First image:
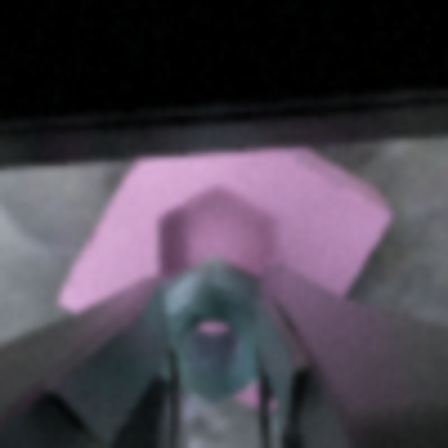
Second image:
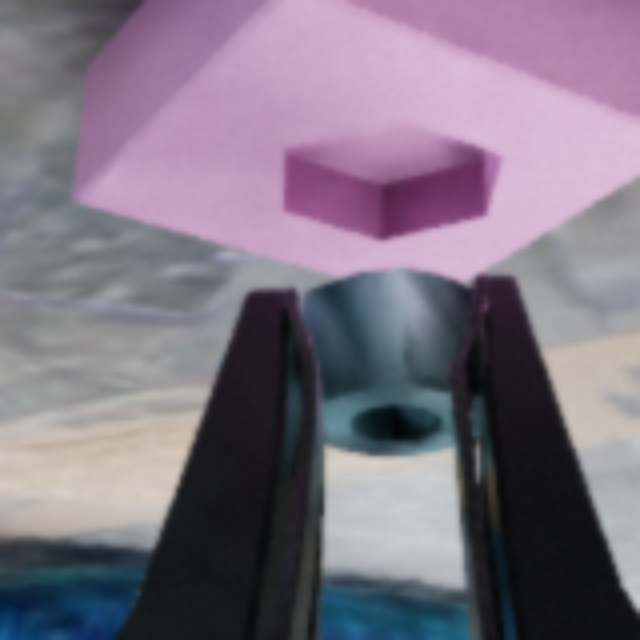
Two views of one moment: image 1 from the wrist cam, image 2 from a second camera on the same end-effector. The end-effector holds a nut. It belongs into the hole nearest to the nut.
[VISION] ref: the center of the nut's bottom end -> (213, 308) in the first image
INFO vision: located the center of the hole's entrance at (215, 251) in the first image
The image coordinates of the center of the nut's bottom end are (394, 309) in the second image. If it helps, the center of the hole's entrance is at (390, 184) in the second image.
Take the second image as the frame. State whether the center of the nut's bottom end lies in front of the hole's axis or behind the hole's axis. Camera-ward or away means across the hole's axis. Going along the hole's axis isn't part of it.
In front
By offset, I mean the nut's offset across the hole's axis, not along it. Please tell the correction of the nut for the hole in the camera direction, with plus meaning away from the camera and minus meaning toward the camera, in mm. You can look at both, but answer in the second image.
+3.2 mm
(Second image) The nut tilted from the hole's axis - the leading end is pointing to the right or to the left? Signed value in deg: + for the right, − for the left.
-1
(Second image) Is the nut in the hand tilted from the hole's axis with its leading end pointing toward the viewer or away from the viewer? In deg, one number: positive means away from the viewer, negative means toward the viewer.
+3
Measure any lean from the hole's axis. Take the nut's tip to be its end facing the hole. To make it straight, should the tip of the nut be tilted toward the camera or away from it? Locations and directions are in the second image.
The tip should be tilted 3° toward the camera.
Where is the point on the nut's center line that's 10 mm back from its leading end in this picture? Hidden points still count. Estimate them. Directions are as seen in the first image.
(212, 344)
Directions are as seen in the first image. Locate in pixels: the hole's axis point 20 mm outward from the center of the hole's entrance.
(214, 304)
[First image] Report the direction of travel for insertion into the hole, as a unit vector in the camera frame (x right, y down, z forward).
[-0.04, -0.12, 0.99]
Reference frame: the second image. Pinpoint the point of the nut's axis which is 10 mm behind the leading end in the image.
(395, 413)
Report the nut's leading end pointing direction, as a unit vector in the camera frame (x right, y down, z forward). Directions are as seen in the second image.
[-0.04, -0.86, 0.51]
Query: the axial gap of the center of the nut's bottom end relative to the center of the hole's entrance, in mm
14.6
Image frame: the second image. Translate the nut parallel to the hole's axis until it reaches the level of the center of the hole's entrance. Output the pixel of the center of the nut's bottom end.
(394, 167)
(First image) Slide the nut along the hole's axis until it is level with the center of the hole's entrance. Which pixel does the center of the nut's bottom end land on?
(214, 269)
